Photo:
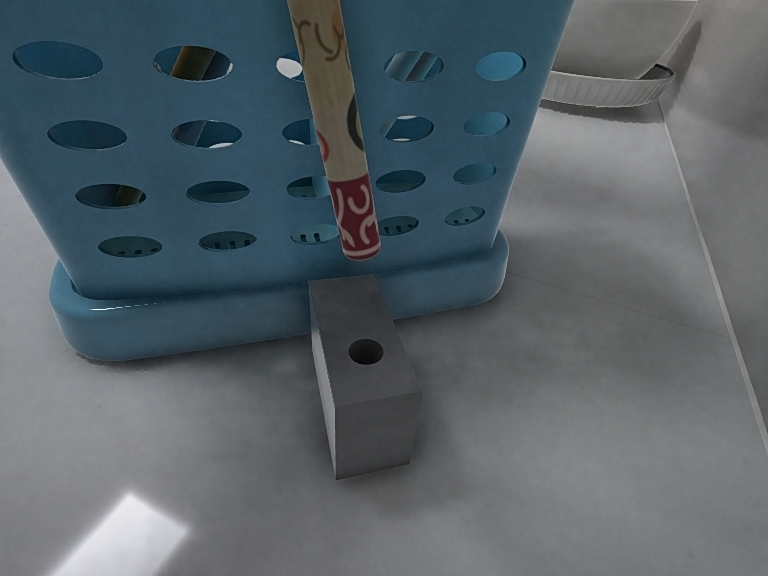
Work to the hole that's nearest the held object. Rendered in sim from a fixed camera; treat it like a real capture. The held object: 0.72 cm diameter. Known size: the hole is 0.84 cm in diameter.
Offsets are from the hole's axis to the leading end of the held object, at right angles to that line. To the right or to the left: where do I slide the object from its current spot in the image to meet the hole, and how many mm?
To the right, 1.6 mm

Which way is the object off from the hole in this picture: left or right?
left

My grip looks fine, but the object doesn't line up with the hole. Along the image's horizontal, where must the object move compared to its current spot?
To the right of it.

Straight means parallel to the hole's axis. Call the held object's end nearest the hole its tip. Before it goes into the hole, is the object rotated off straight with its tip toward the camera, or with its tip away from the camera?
It's rotated with its tip toward the camera.

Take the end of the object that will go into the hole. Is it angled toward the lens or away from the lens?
Toward the lens

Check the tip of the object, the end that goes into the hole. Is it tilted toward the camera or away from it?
Toward the camera

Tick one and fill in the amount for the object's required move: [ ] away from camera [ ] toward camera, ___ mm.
Away from camera, 2.7 mm

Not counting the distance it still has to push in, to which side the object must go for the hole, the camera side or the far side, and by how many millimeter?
To the far side, 2.7 mm.

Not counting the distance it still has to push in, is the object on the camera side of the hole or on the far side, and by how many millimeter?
On the camera side, 2.7 mm.

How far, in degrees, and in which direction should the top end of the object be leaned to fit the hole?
12° to the right
